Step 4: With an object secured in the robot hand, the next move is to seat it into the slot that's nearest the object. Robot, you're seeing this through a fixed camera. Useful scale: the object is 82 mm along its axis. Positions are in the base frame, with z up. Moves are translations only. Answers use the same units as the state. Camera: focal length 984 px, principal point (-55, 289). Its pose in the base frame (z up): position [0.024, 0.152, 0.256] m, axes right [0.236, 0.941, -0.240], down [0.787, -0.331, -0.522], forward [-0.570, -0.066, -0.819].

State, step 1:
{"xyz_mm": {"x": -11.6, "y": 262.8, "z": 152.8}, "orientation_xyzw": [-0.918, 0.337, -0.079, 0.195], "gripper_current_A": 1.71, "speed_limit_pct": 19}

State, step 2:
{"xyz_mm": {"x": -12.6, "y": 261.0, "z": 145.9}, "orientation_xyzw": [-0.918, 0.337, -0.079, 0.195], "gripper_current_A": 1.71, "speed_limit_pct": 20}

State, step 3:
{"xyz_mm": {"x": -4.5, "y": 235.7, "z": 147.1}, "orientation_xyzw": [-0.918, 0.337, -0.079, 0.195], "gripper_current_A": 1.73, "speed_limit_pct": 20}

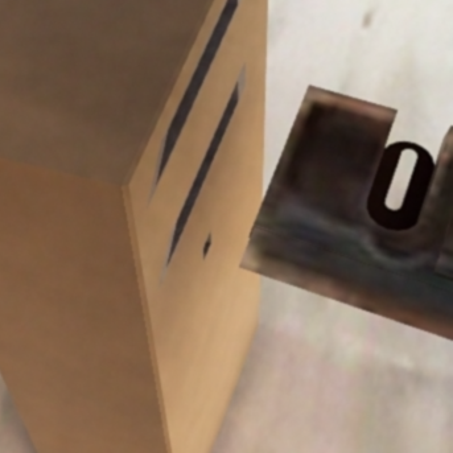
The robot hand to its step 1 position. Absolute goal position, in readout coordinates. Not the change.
{"x": -11.6, "y": 262.8, "z": 152.8}
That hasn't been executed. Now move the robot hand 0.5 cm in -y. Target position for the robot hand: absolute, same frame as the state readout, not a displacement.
{"x": -4.5, "y": 230.7, "z": 147.1}
